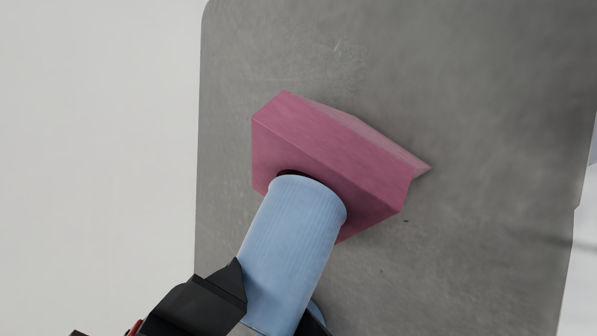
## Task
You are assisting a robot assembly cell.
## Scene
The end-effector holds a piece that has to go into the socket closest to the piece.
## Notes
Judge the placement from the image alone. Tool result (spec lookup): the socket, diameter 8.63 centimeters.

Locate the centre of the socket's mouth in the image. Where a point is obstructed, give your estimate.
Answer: (308, 198)
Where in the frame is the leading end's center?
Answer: (305, 203)
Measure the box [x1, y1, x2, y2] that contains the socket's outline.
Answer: [275, 169, 346, 224]
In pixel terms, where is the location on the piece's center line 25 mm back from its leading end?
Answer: (296, 224)
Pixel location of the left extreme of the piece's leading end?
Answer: (269, 184)
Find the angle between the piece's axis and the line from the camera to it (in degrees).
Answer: 58
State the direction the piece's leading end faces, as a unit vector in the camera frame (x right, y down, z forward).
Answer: [0.37, -0.67, 0.64]
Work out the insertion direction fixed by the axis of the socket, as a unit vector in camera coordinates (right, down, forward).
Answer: [0.52, -0.68, 0.52]
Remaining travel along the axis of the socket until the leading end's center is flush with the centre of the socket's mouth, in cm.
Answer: 0.93 cm
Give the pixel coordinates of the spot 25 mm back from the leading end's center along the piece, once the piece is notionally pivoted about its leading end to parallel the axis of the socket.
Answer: (292, 223)
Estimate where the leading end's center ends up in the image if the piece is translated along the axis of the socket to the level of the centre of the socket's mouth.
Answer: (310, 197)
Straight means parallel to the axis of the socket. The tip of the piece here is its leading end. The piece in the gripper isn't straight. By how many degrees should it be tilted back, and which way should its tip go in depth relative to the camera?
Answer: 8°, tip toward the camera
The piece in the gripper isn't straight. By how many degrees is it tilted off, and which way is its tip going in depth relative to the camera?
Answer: 8°, tip away from the camera
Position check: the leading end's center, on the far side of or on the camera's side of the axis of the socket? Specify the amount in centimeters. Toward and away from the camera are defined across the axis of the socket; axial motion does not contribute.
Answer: Hard to tell from this view: somewhere between 0.80 cm to the camera's side and 0.20 cm to the far side. I'd look again from closer, or from another side.
